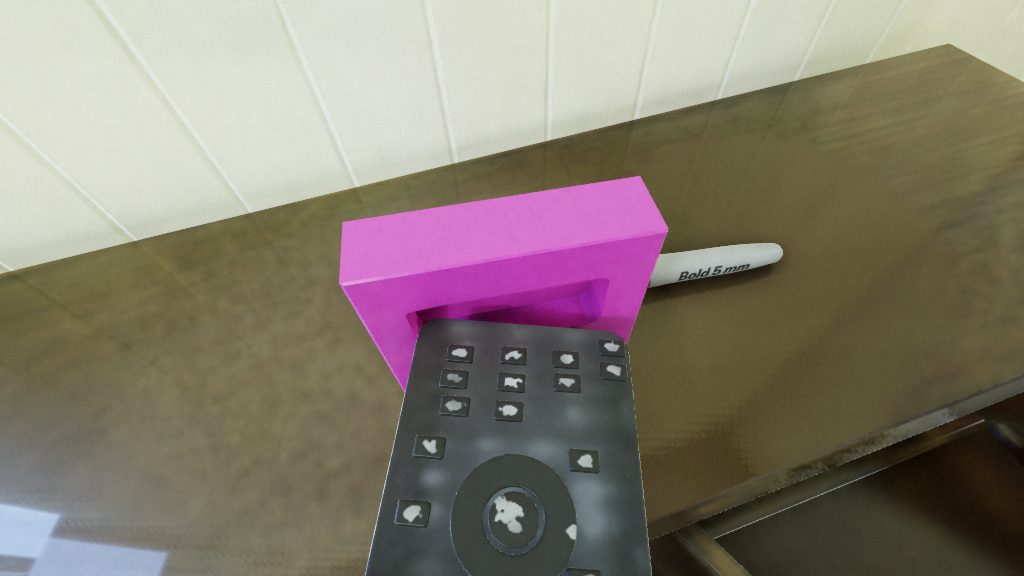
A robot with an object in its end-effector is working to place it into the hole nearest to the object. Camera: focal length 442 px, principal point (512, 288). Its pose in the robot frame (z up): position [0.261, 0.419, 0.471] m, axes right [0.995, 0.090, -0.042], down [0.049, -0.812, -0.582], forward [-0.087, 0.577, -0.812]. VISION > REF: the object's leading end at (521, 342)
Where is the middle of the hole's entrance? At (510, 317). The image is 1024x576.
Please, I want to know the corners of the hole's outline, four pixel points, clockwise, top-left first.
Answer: (403, 312), (610, 276), (599, 322), (422, 354)
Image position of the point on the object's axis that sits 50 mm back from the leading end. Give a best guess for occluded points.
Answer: (511, 529)
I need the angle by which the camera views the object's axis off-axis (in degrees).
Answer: 61°
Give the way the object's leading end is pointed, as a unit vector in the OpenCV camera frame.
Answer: [0.06, -0.80, 0.59]
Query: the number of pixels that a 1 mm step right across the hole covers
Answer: 3.3
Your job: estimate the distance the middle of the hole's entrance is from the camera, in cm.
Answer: 13.5 cm
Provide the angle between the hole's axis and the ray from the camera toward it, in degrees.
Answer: 58°
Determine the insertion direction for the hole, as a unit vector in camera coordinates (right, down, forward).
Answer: [-0.18, -0.79, 0.58]
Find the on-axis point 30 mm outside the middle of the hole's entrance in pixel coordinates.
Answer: (531, 412)
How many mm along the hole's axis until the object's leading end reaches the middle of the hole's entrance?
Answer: 7.3 mm
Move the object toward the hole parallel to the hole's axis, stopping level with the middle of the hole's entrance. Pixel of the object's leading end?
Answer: (517, 321)
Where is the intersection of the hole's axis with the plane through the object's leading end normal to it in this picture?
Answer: (515, 338)
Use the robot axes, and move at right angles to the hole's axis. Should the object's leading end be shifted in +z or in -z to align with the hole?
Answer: +z
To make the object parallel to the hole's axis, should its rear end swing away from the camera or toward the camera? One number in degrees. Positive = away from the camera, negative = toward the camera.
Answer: 2
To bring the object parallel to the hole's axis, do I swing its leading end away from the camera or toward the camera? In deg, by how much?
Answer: toward, 2°
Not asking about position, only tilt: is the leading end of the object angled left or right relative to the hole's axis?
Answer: right
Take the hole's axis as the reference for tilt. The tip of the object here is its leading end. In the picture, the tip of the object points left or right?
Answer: right
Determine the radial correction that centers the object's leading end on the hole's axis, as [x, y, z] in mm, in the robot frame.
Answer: [-1.8, -0.5, 3.1]
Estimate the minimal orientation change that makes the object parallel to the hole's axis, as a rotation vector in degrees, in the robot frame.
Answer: [1, 0, 14]
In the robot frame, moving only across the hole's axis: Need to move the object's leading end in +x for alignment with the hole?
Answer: no
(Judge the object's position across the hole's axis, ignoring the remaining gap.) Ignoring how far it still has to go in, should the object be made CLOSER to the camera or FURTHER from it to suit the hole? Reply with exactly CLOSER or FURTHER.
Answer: CLOSER
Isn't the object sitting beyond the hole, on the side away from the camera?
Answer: Yes
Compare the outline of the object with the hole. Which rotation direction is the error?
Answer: Clockwise
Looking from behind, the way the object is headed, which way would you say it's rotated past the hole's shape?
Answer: Clockwise.
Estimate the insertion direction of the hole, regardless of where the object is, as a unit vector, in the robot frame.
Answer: [-0.27, 0.96, 0.00]
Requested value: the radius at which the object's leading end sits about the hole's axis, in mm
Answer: 3.6 mm
